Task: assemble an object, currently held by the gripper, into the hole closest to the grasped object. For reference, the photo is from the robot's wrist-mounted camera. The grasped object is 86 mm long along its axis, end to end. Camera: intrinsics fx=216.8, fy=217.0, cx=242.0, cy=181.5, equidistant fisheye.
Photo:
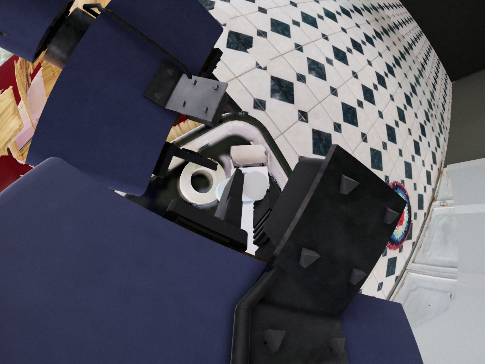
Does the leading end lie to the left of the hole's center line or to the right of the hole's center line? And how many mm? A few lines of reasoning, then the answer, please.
Leading end at (226, 192), hole at (203, 180)
Gap along the axis ≈ 20.9 mm
Pushed straight in, it lands at (220, 193)
Its miss has a component of 17.3 px to the right
Scale that way ≈ 0.94 px/mm
Offset = 17.3 / 0.94 = 18.4 mm
Answer: Right, 18.4 mm
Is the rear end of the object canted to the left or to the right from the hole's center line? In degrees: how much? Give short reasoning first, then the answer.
Leading end at (226, 192)
50 mm back along its center line: (239, 189)
If it were straight, that would be at (244, 188)
The difference has a component of 4.5 px to the left
At about 1.29 px/mm, that's 4.5 / 1.29 = 3.5 mm
Its rear end leans asin(3.5 / 50) = 4° that way, so its leading end points to the right
Answer: Left, 4°
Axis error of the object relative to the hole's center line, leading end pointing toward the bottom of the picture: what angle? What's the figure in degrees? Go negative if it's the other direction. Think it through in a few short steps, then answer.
Leading end at (226, 192)
50 mm back along its center line: (239, 189)
If it were straight, that would be at (244, 188)
The difference has a component of 1.4 px toward the bottom of the picture
At about 1.36 px/mm, that's 1.4 / 1.36 = 1.0 mm
Its rear end leans asin(1.0 / 50) = 1° that way, so its leading end points toward the top of the picture
Answer: -1
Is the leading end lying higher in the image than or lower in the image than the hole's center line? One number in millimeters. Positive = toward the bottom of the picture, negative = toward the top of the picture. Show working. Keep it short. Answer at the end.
Leading end at (226, 192), hole at (203, 180)
Gap along the axis ≈ 20.9 mm
Pushed straight in, it lands at (220, 193)
Its miss has a component of 13.1 px toward the bottom of the picture
Scale that way ≈ 0.96 px/mm
Offset = 13.1 / 0.96 = 13.6 mm
Answer: 13.6
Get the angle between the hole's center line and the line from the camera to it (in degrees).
12°
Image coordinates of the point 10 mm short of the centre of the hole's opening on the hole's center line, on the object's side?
(205, 178)
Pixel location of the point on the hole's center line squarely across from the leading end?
(207, 177)
